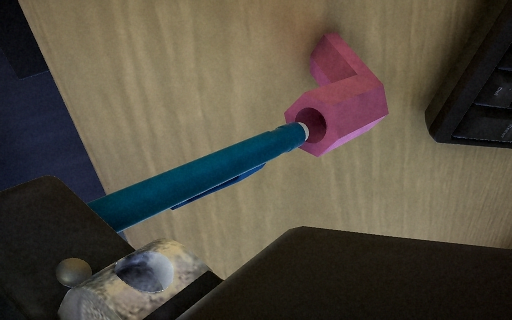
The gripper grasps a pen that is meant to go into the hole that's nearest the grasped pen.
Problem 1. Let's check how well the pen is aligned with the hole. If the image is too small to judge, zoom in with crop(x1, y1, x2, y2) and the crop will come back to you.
crop(240, 70, 340, 170)
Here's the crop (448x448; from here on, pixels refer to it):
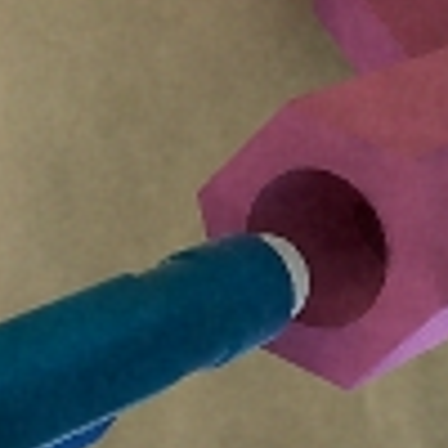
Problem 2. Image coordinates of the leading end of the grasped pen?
(274, 275)
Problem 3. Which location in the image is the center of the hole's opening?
(315, 248)
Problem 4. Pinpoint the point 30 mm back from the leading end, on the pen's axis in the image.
(15, 388)
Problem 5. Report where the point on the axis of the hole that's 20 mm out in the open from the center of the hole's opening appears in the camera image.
(154, 318)
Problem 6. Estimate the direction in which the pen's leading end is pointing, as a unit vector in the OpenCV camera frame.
[0.59, -0.27, 0.76]
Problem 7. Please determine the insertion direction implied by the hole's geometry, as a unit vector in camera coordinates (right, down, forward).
[0.59, -0.27, 0.76]
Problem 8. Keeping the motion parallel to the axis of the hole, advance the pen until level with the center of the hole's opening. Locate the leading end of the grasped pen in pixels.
(290, 269)
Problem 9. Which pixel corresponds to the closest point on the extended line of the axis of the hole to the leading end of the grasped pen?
(299, 255)
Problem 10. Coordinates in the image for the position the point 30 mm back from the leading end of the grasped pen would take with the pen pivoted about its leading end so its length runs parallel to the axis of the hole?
(15, 389)
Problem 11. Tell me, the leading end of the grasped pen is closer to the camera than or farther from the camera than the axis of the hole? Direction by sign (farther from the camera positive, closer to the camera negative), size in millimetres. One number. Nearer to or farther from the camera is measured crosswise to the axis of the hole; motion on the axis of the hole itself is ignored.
+3
